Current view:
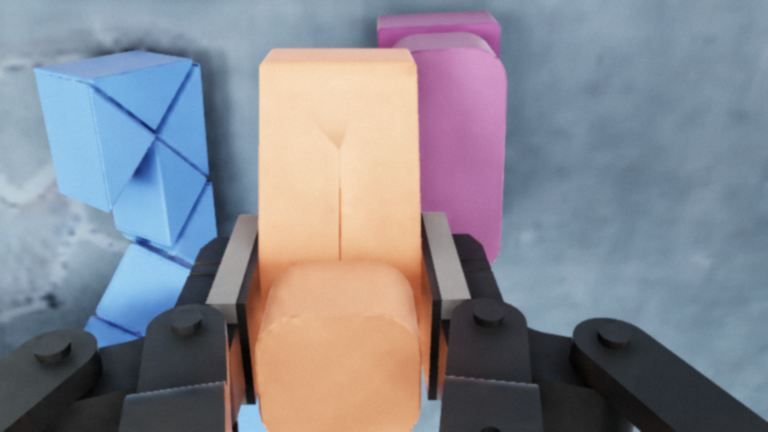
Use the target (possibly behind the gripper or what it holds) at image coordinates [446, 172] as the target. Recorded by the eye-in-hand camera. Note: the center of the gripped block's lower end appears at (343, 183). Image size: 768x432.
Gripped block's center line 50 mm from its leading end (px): (337, 283)
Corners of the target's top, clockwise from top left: (383, 51), (511, 45), (500, 275), (392, 279)
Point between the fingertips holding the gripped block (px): (343, 265)
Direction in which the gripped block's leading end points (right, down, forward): [-0.04, -0.38, 0.92]
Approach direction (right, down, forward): [-0.01, -0.44, 0.90]
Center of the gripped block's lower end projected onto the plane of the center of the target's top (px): (344, 175)
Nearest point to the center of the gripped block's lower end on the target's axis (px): (449, 180)
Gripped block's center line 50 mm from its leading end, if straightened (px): (331, 299)
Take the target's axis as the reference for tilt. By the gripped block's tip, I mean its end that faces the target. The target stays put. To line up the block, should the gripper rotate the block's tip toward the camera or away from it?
Rotate the tip 3.6° toward the camera.
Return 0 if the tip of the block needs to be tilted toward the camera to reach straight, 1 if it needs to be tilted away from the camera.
0
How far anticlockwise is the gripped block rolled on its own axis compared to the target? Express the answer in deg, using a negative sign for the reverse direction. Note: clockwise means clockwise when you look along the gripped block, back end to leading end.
-2.4
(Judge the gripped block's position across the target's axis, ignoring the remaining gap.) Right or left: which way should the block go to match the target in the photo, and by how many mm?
Right, 25.3 mm
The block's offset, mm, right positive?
-25.3 mm
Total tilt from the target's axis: 4.0 degrees
